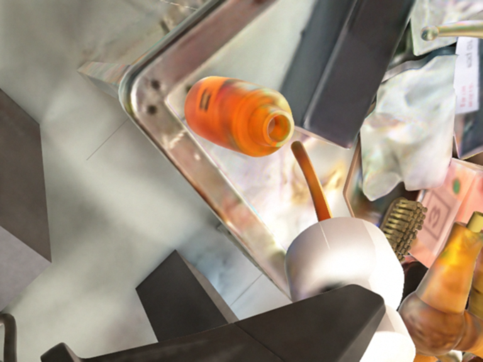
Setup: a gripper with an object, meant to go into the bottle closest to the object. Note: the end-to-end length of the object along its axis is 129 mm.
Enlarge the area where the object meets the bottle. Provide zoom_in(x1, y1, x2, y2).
zoom_in(240, 80, 350, 190)
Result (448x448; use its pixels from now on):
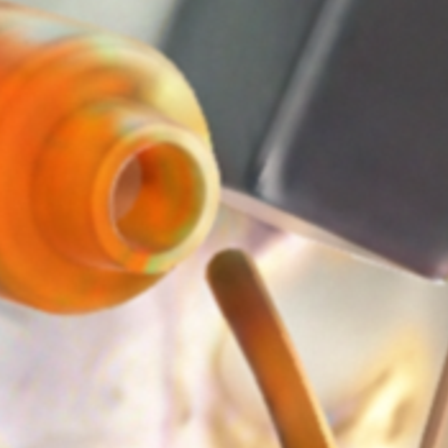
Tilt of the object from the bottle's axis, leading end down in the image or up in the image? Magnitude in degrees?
20° up
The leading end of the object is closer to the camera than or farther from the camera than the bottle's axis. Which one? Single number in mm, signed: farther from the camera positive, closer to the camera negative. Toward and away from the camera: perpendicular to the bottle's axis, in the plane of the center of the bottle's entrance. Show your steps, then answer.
Leading end at (229, 269), bottle at (158, 198)
Gap along the axis ≈ 11.7 mm
Pushed straight in, it lands at (183, 253)
Its miss has a component of 41.3 px farther from the camera
Scale that way ≈ 6.17 px/mm
Offset = 41.3 / 6.17 = 6.7 mm
Answer: 6.7
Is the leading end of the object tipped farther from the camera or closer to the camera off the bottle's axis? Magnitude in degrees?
17° farther
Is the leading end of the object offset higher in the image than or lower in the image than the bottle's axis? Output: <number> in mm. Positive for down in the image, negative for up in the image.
5.9
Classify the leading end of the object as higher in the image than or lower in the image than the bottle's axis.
Lower
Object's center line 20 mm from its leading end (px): (257, 340)
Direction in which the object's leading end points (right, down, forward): [-0.05, -0.50, 0.86]
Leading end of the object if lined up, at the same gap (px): (204, 213)
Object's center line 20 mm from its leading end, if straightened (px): (320, 302)
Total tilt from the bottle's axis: 26°
